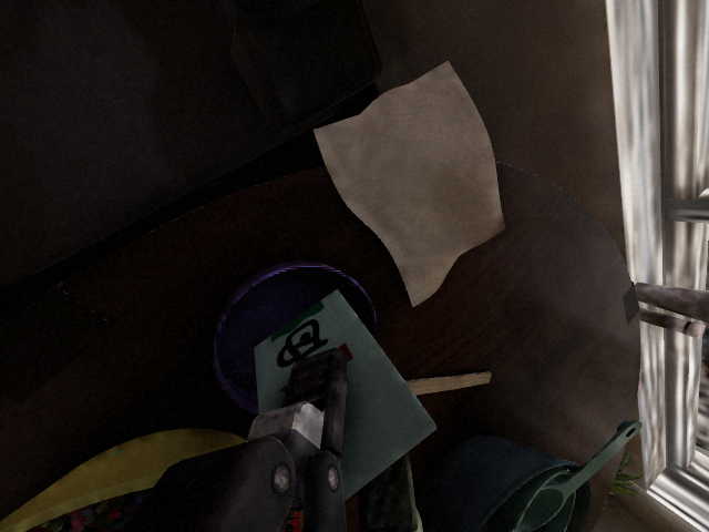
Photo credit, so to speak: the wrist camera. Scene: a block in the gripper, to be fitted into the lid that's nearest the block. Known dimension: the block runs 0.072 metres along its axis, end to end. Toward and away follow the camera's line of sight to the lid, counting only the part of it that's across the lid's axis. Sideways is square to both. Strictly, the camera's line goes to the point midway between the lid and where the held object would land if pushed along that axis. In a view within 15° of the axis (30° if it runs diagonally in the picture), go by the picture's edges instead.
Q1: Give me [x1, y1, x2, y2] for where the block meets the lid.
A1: [60, 140, 440, 520]
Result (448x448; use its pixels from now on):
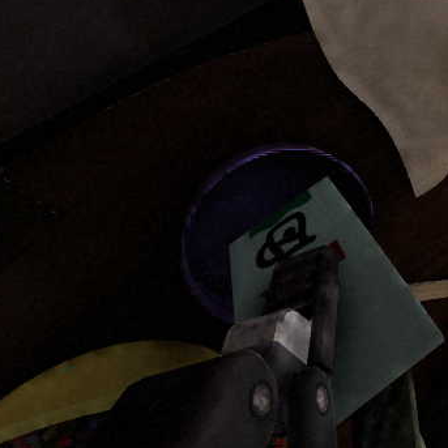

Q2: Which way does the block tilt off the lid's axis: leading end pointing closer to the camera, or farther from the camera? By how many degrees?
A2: closer, 4°

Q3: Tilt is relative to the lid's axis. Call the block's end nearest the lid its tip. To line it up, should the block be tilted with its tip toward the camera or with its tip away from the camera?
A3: Tilt it 4° with its tip away from the camera.

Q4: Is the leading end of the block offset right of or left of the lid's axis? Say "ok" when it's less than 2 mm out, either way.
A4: right

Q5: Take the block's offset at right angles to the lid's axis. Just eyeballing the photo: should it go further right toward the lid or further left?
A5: It should go further left.

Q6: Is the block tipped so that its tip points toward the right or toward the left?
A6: Its tip points toward the right.

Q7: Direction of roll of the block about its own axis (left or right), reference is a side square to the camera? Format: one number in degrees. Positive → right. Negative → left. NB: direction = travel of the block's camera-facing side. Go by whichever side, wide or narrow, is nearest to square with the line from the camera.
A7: -13

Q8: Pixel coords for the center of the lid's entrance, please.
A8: (288,242)

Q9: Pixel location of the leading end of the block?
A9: (309,245)

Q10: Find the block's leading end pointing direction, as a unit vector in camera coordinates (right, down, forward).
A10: [-0.34, -0.33, 0.88]

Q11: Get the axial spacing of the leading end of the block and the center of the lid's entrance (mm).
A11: 10.3 mm

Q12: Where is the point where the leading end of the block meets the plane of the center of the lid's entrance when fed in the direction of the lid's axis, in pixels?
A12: (302,235)
